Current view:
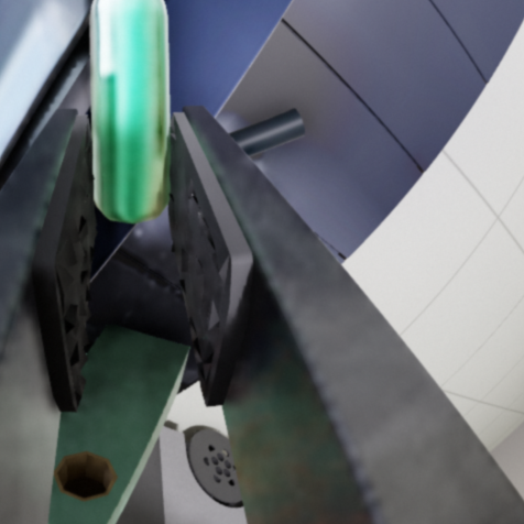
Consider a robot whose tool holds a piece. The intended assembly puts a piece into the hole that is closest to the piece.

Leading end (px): [132, 210]
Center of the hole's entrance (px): [85, 475]
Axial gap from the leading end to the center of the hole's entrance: 113 mm
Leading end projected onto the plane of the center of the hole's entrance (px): [102, 477]
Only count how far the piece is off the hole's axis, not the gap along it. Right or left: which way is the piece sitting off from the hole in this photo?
right
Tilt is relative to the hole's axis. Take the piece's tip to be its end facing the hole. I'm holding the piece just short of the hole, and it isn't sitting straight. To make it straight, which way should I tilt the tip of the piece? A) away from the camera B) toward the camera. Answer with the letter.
A
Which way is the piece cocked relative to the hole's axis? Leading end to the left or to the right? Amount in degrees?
Right, 5.5°
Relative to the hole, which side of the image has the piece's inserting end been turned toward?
Right
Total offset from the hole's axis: 6 mm
